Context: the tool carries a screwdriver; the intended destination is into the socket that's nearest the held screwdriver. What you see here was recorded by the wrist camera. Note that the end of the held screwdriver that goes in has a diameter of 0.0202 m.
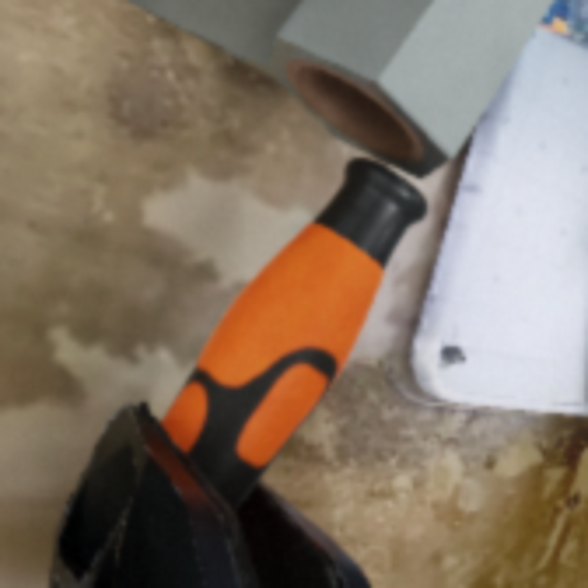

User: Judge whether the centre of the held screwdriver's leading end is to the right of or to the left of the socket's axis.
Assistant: Right
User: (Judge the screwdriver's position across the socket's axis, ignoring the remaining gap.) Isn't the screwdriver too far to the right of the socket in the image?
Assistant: Yes
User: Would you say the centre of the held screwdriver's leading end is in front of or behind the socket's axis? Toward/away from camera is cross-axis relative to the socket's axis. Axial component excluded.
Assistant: Behind
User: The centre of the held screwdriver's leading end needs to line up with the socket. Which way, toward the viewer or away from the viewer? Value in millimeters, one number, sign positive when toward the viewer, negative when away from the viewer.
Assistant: +10.2
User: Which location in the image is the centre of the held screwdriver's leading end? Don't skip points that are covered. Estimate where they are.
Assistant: x=393, y=178
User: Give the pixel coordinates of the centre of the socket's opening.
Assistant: x=353, y=112
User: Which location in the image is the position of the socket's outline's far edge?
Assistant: x=344, y=130
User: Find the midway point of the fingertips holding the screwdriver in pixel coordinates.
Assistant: x=181, y=443
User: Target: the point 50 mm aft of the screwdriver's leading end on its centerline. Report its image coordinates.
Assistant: x=223, y=430
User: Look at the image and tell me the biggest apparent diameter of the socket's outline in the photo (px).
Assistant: 144 px
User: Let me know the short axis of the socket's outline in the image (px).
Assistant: 42 px
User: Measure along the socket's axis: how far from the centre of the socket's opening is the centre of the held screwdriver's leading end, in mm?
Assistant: 2.3 mm
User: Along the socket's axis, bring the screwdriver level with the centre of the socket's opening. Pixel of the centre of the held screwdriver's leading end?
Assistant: x=401, y=167
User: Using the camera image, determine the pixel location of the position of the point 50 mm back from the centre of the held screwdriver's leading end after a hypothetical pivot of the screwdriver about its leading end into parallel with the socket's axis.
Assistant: x=224, y=431
